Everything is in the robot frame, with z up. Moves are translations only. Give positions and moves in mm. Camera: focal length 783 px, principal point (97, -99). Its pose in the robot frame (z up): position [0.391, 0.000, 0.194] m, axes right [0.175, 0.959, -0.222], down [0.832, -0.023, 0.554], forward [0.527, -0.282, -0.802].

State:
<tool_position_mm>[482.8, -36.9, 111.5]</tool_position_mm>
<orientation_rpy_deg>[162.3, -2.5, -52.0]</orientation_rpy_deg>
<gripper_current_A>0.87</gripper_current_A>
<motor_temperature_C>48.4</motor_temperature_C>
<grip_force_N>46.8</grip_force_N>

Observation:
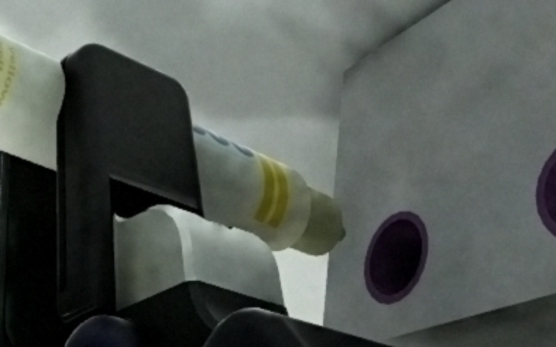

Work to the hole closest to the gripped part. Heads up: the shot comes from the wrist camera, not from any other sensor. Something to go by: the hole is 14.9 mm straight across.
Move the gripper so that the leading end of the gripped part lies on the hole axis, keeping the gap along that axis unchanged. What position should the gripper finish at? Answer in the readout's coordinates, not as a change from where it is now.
[482.6, -36.7, 110.2]
